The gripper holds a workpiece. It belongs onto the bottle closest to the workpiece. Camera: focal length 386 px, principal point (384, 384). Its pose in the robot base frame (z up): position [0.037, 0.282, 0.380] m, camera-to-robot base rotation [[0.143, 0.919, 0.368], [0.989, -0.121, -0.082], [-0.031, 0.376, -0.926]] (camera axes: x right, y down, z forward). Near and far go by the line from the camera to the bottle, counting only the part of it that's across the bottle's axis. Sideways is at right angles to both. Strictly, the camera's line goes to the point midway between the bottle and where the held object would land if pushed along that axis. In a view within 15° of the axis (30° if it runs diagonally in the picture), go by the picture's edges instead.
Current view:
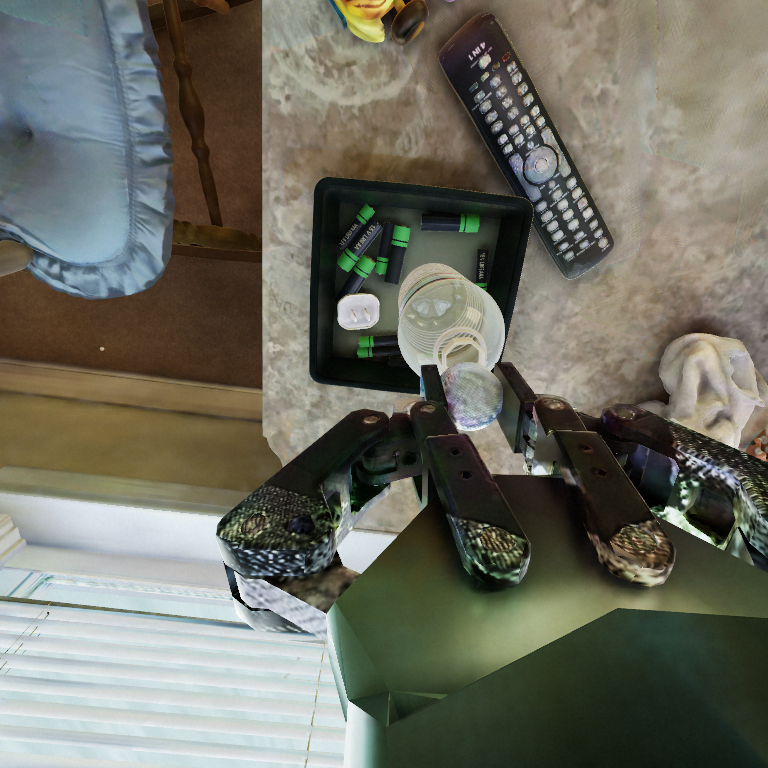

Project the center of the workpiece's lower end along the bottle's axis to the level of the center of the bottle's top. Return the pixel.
(455, 367)

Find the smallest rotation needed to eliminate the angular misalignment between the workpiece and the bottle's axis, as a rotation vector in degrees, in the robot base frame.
[2, 9, 0]

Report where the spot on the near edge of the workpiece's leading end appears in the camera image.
(452, 365)

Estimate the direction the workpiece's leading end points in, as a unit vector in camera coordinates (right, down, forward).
[0.02, -0.22, 0.97]

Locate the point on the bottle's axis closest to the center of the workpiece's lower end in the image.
(476, 386)

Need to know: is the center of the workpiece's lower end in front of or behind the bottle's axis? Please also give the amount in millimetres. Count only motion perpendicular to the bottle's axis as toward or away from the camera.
Behind, 1 mm

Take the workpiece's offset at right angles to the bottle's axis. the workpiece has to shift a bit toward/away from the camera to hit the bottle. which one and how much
toward, 1 mm

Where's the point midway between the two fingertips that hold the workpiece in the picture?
(463, 383)

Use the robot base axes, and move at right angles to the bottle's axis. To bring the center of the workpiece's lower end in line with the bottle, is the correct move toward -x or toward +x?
-x

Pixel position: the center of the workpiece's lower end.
(466, 393)

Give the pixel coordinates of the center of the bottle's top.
(464, 361)

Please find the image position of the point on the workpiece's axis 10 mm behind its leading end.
(470, 399)

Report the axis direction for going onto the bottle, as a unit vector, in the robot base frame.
[0.00, 0.00, -1.00]

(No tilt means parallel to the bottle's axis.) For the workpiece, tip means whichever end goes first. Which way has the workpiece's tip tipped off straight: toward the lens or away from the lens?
Away from the lens, by 8°.

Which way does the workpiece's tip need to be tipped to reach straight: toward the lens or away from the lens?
Toward the lens, by 8°.

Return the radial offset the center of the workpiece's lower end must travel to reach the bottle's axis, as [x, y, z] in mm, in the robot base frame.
[-2.4, 4.5, 0.0]

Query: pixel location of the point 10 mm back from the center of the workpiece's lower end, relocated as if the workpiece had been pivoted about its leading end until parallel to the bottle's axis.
(470, 403)

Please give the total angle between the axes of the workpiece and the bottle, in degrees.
9 degrees
